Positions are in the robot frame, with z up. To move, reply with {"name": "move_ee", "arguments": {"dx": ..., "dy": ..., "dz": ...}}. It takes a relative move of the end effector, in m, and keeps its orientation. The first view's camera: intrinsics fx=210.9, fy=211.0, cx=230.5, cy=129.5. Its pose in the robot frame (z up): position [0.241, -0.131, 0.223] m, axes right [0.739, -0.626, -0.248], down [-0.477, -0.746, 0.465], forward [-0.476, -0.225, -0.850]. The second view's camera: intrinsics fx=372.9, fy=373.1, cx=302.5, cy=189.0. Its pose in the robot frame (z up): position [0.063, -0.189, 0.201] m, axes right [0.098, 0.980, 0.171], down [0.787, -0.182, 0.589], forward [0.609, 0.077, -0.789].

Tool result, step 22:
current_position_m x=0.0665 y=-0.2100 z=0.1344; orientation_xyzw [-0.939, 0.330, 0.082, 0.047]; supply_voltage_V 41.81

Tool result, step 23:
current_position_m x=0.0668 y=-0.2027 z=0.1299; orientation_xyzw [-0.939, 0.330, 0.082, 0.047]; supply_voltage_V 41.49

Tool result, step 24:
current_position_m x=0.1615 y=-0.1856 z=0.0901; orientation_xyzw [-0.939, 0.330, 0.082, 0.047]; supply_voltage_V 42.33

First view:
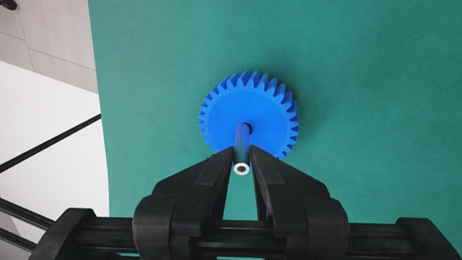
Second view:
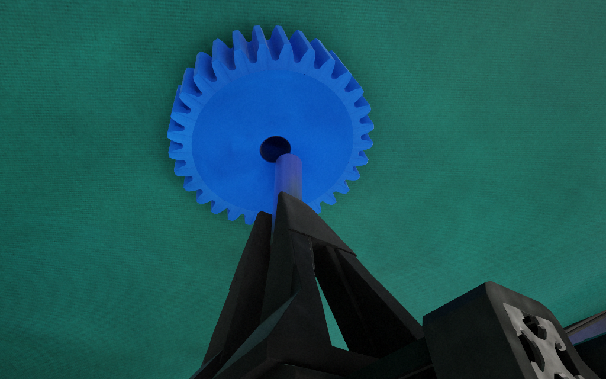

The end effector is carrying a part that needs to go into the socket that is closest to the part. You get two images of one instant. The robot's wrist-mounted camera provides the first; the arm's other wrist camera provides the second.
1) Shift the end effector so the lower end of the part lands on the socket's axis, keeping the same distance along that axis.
{"name": "move_ee", "arguments": {"dx": -0.0027, "dy": -0.0048, "dz": 0.0000}}

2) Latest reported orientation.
[-0.939, 0.330, 0.082, 0.047]

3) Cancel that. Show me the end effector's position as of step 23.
x=0.0668 y=-0.2027 z=0.1299
